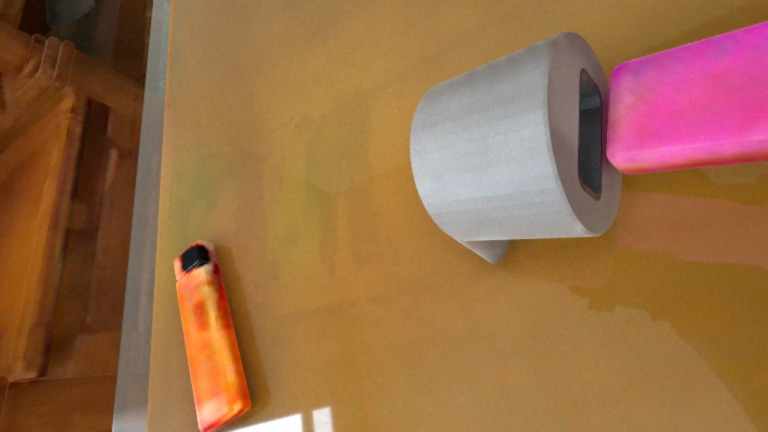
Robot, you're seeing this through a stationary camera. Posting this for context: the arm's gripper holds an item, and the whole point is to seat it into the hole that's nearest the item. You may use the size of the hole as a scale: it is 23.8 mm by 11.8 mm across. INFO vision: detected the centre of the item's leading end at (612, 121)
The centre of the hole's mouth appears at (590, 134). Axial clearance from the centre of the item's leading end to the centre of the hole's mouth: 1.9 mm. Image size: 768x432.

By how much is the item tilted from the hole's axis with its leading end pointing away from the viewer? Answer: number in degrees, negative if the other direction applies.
1

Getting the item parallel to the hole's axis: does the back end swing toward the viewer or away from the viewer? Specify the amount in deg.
1° away

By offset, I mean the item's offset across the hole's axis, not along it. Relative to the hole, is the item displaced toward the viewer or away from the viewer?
Away from the viewer

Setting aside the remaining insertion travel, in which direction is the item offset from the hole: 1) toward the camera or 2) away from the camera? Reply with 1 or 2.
2

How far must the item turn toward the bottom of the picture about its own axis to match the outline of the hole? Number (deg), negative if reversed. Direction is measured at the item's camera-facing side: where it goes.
-1

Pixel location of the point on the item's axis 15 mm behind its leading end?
(702, 104)

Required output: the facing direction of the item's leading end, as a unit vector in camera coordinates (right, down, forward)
[-0.68, 0.03, 0.73]

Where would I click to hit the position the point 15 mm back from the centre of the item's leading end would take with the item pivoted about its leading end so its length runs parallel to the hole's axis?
(702, 100)

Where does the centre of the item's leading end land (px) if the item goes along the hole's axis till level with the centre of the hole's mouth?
(603, 123)
